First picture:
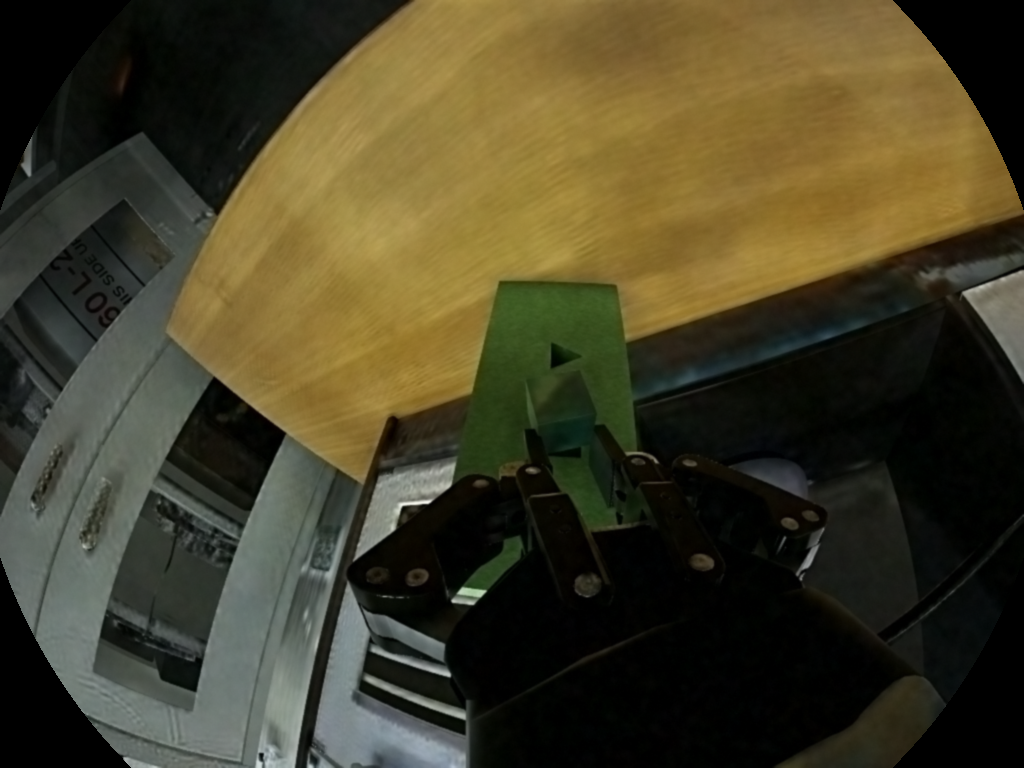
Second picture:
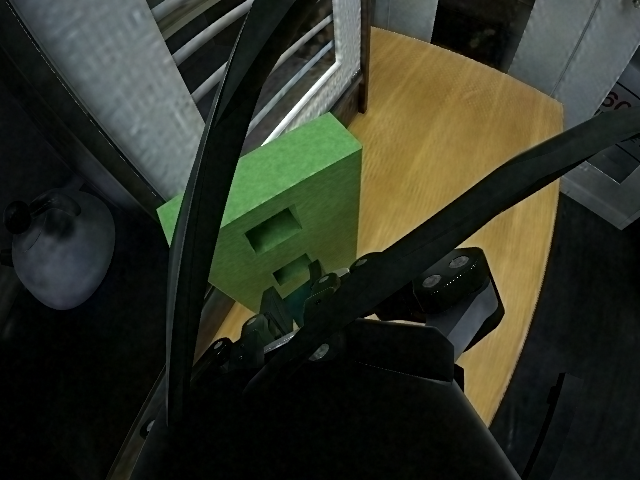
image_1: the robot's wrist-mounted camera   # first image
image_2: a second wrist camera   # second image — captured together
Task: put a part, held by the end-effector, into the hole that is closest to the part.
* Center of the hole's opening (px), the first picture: (557, 433)
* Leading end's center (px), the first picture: (558, 428)
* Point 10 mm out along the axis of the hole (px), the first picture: (558, 423)
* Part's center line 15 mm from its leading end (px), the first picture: (559, 409)
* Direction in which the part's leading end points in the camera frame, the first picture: [0.07, 0.65, 0.76]
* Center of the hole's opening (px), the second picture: (293, 269)
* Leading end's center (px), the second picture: (306, 289)
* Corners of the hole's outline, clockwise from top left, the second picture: (270, 274), (309, 250), (313, 265), (279, 286)
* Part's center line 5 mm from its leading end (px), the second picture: (310, 296)
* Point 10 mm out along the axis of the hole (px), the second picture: (301, 281)
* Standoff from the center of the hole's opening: 18 mm
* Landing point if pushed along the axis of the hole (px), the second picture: (291, 265)
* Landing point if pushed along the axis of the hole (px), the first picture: (557, 447)

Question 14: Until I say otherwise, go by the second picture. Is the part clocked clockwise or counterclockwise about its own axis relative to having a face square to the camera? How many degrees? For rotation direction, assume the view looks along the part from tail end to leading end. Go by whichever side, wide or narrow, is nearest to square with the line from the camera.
15.3° counterclockwise

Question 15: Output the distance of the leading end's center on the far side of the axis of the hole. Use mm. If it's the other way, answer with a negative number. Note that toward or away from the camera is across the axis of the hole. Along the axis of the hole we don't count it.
-9

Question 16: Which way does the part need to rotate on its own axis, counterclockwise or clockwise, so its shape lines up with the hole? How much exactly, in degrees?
17.0° clockwise

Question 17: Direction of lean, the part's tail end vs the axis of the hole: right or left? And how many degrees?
0.2° right
